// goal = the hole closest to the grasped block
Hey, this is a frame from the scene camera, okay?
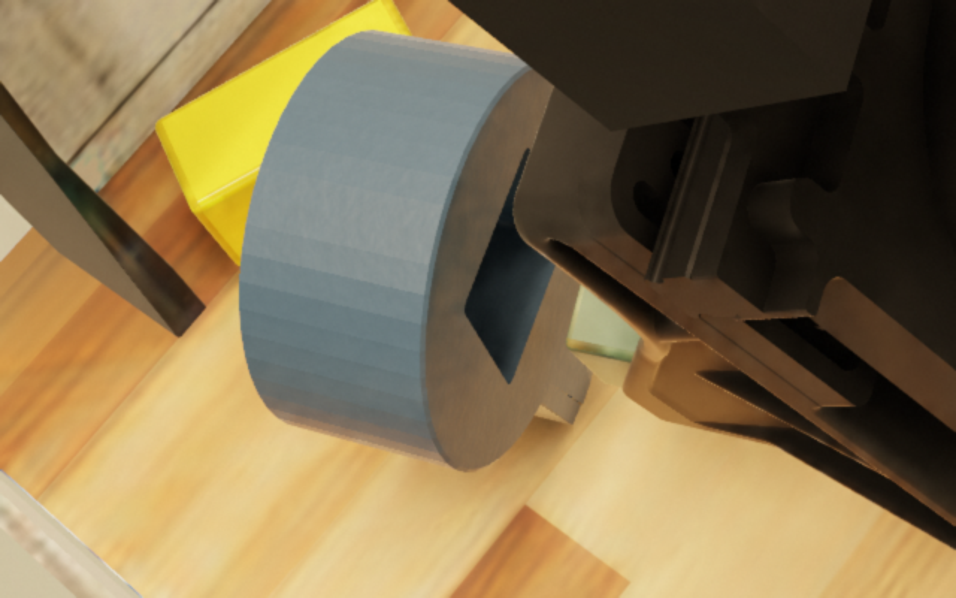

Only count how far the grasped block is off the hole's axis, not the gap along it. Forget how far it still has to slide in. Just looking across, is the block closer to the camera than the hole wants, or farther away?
closer

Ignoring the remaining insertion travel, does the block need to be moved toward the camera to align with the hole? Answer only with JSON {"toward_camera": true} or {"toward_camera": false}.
{"toward_camera": false}

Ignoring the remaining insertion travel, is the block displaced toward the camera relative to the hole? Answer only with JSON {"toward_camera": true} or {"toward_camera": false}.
{"toward_camera": true}

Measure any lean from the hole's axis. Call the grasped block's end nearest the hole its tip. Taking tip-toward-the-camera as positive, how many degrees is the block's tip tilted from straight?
2.4 degrees

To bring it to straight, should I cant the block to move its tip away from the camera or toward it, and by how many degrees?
Tip away from the camera, 2.4°
